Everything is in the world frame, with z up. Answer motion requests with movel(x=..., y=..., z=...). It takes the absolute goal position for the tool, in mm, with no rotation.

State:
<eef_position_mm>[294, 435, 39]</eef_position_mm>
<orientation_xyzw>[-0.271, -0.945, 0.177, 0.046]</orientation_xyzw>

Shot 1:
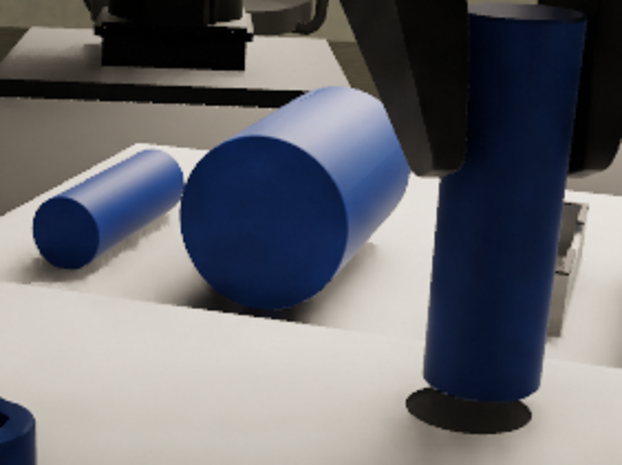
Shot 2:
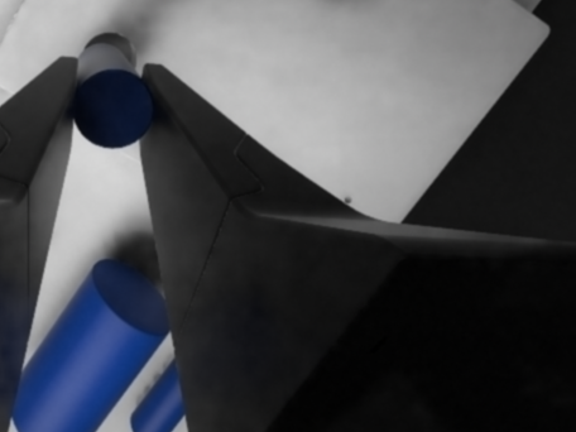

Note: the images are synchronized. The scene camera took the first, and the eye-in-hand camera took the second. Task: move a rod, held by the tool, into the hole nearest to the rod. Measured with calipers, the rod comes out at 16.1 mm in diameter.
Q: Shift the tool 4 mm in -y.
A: movel(x=294, y=431, z=39)
